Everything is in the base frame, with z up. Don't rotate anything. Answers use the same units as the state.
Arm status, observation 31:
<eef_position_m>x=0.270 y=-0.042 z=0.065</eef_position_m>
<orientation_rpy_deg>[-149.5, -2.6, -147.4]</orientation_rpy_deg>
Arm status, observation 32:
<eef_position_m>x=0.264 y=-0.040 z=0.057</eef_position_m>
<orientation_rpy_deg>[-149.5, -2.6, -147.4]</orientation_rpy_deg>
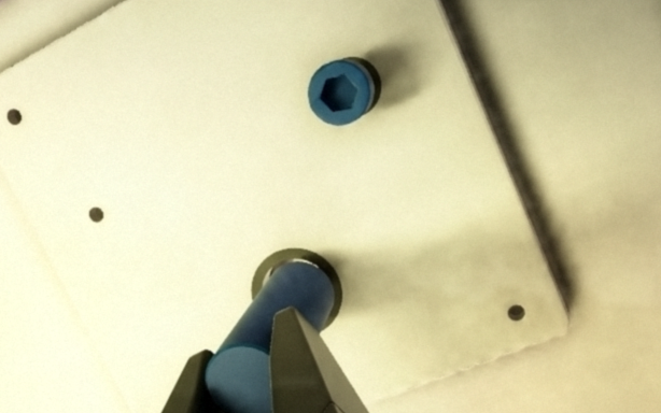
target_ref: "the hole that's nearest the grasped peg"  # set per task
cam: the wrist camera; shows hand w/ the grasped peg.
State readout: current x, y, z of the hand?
x=0.264 y=-0.040 z=0.057
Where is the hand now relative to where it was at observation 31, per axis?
x=-0.006 y=0.002 z=-0.008
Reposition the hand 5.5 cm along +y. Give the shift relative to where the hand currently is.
x=0.000 y=0.055 z=0.000
